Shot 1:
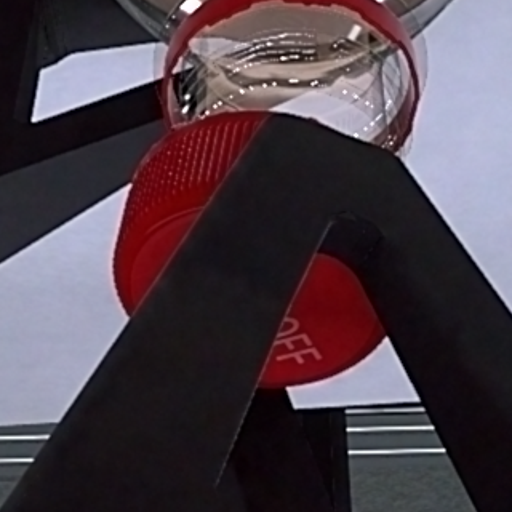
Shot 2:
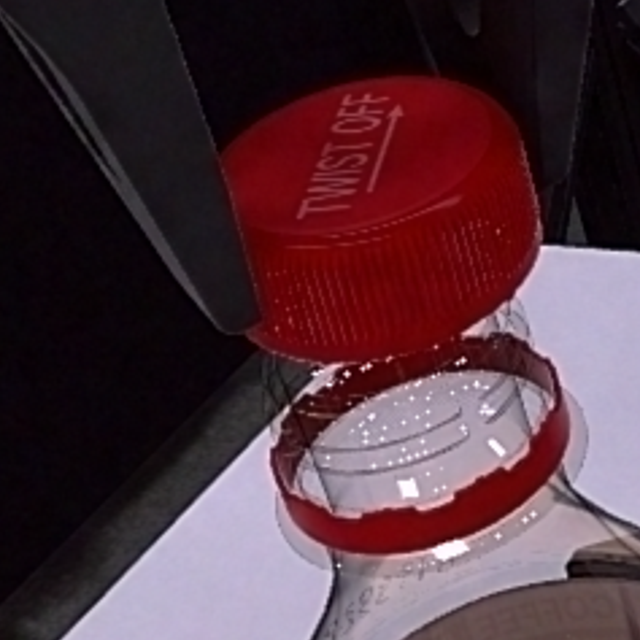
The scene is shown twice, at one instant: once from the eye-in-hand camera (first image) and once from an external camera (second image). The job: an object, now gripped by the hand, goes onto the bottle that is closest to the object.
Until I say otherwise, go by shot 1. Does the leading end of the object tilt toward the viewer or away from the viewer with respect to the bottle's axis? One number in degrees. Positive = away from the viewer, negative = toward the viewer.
2.6
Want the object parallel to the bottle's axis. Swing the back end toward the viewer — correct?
no
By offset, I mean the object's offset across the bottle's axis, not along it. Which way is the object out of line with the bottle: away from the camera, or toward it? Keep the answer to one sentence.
It is out of line away from the camera.
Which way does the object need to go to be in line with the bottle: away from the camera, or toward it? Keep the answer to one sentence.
It needs to go toward the camera.
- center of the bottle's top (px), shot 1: [292, 167]
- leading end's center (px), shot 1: [266, 216]
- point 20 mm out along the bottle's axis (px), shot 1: [296, 302]
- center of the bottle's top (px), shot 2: [380, 325]
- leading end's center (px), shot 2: [385, 264]
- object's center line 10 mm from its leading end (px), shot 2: [360, 175]
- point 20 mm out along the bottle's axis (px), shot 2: [316, 144]
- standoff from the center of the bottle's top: 7.0 mm
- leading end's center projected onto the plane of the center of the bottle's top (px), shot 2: [406, 325]
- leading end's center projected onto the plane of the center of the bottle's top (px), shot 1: [266, 172]
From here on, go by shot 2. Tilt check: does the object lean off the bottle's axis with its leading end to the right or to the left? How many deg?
left, 2.6 deg
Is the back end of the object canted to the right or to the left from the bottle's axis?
right
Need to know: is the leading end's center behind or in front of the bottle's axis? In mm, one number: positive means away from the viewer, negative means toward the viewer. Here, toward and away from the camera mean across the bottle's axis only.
-1.7
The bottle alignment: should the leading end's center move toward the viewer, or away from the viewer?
away
